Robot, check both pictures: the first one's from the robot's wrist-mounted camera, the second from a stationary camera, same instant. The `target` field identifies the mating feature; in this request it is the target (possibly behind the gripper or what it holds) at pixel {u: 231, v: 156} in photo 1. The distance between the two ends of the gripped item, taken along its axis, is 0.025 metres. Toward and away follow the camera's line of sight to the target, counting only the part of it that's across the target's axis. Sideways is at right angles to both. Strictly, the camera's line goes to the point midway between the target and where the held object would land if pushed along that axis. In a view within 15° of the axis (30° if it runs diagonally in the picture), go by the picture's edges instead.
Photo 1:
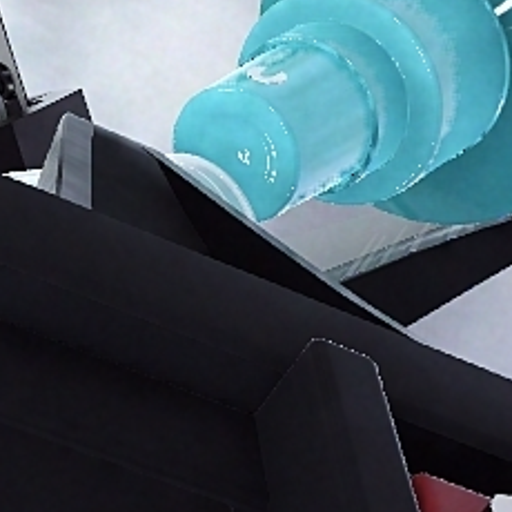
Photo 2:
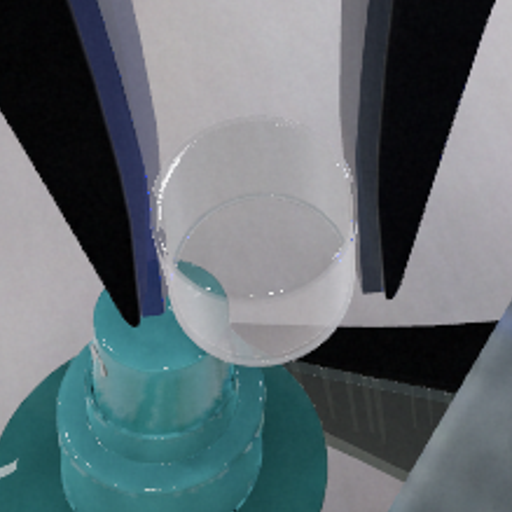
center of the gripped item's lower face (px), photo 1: (181, 254)
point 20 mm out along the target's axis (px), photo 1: (120, 223)
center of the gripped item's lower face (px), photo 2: (263, 277)
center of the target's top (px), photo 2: (162, 311)
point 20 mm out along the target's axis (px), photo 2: (163, 212)
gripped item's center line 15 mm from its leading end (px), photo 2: (259, 237)
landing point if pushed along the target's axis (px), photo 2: (261, 291)
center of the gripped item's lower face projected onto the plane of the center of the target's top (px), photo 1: (197, 243)
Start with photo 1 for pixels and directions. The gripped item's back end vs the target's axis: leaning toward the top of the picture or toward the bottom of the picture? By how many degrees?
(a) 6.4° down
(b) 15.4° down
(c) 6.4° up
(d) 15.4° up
d
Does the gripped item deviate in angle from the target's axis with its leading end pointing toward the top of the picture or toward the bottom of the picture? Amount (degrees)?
15.4° down
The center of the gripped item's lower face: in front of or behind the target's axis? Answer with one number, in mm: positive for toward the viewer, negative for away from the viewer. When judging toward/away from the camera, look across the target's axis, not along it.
-10
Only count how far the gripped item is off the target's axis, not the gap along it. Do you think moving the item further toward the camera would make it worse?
No
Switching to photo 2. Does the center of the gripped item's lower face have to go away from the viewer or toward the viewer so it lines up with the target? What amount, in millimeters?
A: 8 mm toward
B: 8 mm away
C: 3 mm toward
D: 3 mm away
C
